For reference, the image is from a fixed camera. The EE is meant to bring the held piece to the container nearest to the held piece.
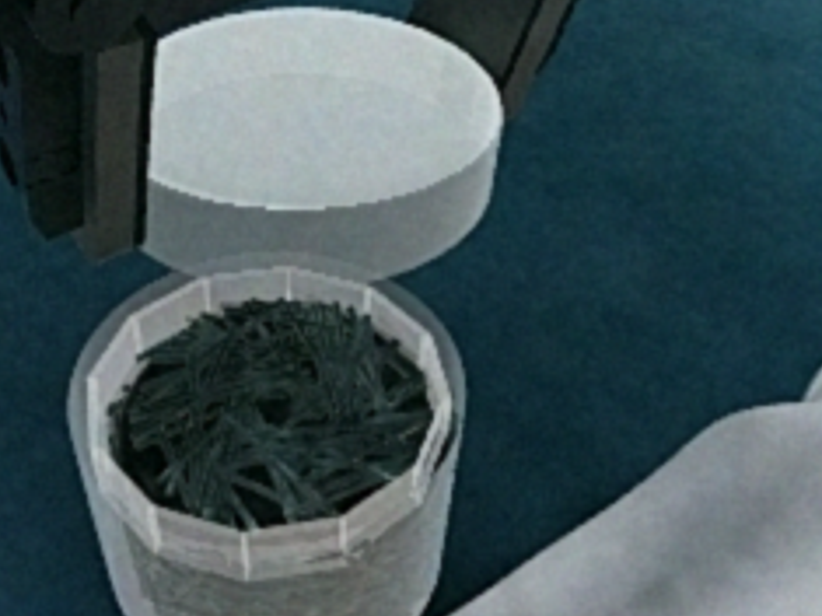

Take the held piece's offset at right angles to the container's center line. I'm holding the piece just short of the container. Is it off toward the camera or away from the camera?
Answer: It's off away from the camera.
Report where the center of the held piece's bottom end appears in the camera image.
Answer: (298, 166)
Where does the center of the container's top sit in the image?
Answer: (266, 387)
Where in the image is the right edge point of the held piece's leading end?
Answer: (489, 168)
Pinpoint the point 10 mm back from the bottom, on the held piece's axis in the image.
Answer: (301, 105)
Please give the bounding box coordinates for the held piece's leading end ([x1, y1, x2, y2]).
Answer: [106, 73, 490, 290]
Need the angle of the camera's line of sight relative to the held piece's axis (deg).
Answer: 56
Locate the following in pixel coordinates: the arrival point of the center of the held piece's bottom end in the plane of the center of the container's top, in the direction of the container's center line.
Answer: (297, 237)
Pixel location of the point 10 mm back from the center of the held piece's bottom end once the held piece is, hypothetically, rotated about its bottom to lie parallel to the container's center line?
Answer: (300, 106)
